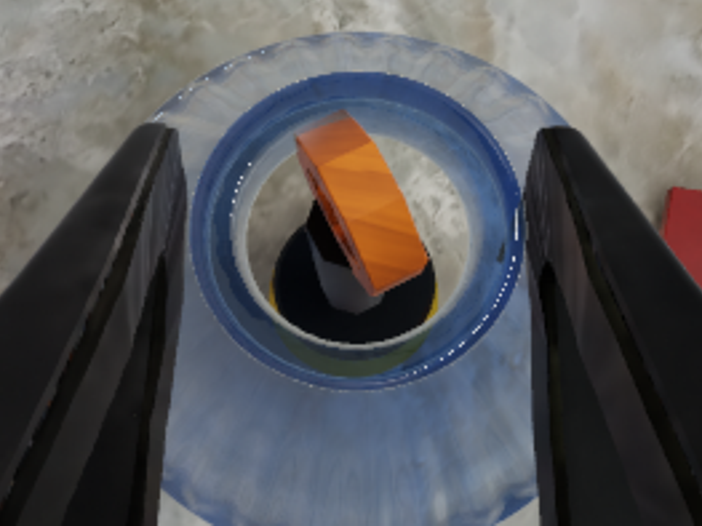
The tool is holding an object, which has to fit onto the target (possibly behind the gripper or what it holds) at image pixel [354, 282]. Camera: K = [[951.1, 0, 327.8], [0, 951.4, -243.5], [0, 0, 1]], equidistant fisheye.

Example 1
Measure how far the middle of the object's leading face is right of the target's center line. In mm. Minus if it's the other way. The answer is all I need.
+0.1
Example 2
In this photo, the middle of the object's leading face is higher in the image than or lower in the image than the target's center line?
Lower
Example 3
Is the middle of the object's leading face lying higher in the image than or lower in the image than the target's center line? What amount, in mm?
Lower, 2.4 mm
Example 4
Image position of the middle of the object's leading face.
(355, 291)
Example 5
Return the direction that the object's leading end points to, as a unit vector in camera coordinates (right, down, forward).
[0.02, 0.60, 0.80]
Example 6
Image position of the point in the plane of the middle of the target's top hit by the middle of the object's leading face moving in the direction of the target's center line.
(355, 295)
